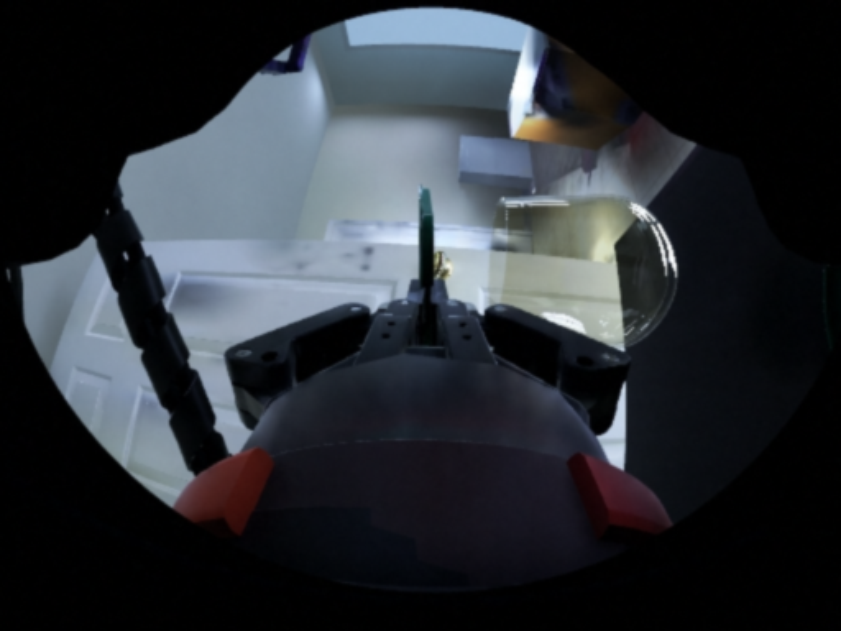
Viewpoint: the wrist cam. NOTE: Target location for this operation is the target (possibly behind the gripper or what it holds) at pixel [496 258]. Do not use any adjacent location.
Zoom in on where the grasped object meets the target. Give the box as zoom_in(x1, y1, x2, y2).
zoom_in(360, 120, 600, 360)
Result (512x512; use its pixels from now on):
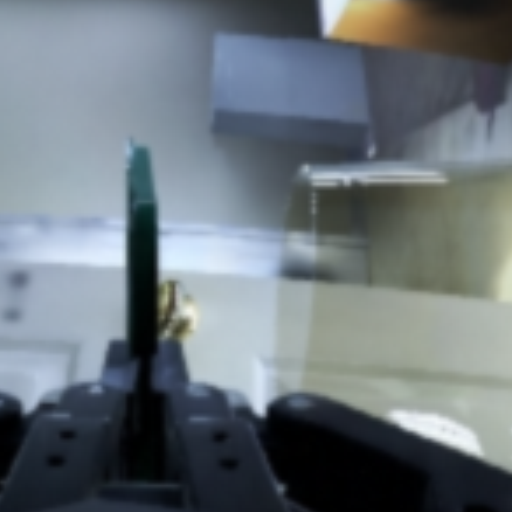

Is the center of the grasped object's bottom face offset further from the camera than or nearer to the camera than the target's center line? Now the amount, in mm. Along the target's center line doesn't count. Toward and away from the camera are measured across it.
Unclear from this view: probably between 3 mm nearer and 24 mm further. A closer look or another angle would help.

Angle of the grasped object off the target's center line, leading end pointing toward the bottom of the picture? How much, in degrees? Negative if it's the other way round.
-3.8

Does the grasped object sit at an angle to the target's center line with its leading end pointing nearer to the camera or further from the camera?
Further

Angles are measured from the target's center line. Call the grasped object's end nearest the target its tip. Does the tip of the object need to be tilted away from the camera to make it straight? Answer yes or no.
no

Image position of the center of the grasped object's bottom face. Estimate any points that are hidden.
[150, 321]

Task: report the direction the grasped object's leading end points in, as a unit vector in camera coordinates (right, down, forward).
[1.00, -0.01, 0.01]

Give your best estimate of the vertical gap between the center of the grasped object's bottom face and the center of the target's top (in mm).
37

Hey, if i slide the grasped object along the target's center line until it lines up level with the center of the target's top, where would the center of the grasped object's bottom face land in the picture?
[286, 330]

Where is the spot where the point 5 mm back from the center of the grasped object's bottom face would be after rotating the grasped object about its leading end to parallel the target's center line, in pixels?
[132, 319]
